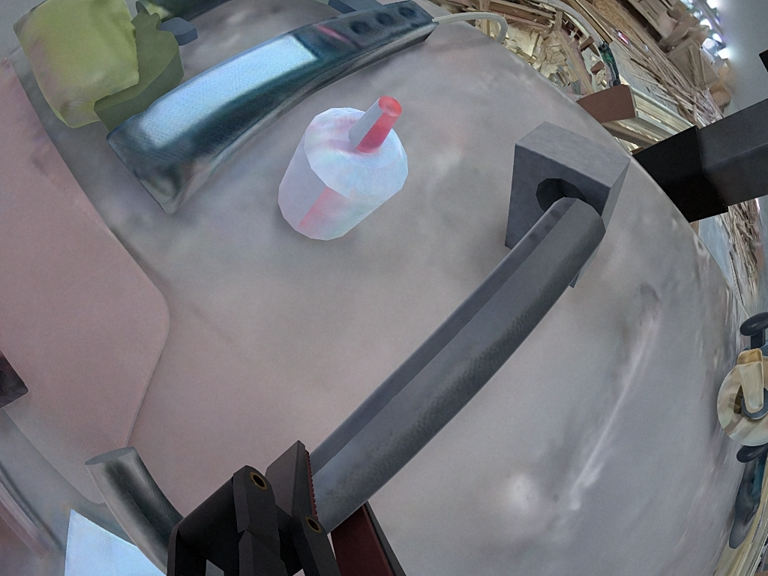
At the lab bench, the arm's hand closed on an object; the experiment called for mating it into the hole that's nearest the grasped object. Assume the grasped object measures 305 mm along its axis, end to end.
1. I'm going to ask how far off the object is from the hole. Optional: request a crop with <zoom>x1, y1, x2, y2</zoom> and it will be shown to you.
<zoom>460, 100, 730, 370</zoom>
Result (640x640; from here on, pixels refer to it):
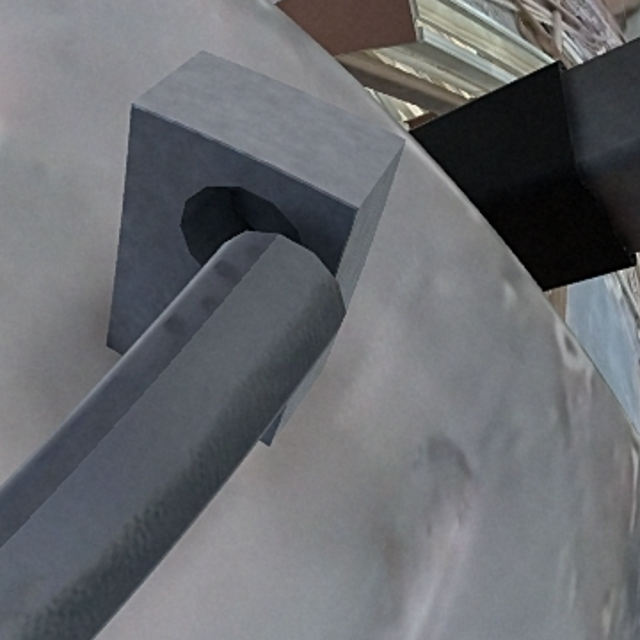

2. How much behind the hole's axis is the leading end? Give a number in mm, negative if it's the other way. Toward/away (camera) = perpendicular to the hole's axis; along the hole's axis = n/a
-10.2

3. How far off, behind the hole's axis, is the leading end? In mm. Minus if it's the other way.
-10.2

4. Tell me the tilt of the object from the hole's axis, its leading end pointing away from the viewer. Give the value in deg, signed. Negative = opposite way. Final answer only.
-5

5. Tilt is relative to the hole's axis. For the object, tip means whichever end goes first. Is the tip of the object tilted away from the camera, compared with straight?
No

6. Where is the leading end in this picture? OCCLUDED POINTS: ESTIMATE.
[281, 287]

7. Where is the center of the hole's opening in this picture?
[241, 243]

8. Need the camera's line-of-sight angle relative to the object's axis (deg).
48

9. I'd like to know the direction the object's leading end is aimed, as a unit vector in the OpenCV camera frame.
[0.71, -0.66, 0.23]

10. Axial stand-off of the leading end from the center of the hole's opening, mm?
13.8 mm

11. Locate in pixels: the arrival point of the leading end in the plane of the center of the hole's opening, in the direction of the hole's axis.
[301, 261]
